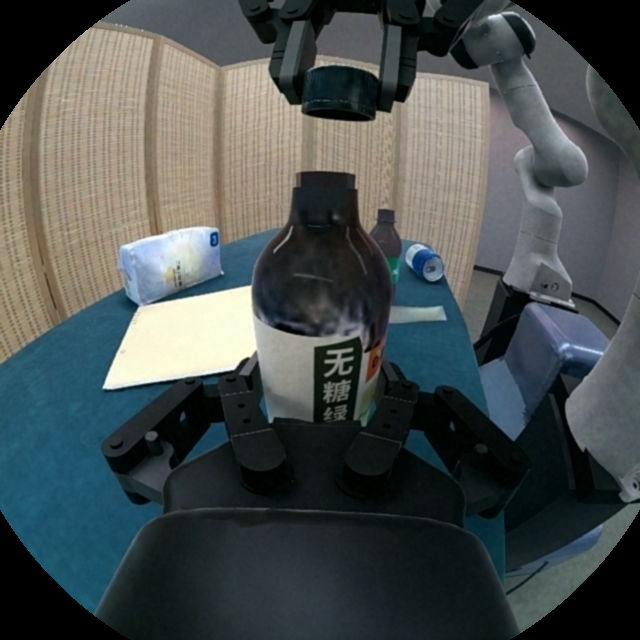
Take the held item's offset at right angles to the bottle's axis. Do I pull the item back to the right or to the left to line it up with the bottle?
left
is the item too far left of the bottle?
no
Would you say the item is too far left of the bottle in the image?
No
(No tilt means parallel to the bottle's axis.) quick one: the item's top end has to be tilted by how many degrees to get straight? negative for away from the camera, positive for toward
-7°
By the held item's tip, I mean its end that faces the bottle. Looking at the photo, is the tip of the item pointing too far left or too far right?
It's pointing too far left.
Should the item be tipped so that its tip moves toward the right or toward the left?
Its tip should move toward the right.
